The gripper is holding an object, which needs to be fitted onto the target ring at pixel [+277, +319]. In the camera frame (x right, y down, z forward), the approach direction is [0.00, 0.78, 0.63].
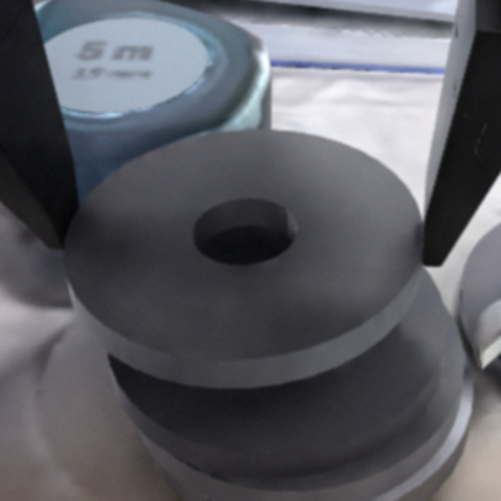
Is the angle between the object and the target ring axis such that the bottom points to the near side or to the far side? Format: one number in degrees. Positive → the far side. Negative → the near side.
-1
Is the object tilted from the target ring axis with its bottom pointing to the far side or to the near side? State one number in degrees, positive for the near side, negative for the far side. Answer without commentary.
1
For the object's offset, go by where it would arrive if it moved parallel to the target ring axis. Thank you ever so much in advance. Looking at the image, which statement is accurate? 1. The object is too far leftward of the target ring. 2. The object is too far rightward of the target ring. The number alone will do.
1
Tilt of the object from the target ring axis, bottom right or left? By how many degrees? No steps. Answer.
Right, 1°
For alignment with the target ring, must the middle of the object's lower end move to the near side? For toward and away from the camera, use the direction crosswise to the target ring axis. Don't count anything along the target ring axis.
Yes
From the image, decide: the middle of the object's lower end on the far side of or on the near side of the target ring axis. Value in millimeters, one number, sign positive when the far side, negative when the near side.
2
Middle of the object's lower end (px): (247, 258)
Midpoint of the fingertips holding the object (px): (238, 248)
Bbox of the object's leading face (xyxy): [70, 155, 422, 388]
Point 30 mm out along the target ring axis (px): (271, 213)
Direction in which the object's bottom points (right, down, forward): [0.02, 0.79, 0.61]
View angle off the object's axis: 49°
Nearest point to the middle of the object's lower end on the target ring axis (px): (273, 263)
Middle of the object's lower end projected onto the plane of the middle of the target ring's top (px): (251, 313)
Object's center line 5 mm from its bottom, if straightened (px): (246, 240)
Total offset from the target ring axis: 6 mm
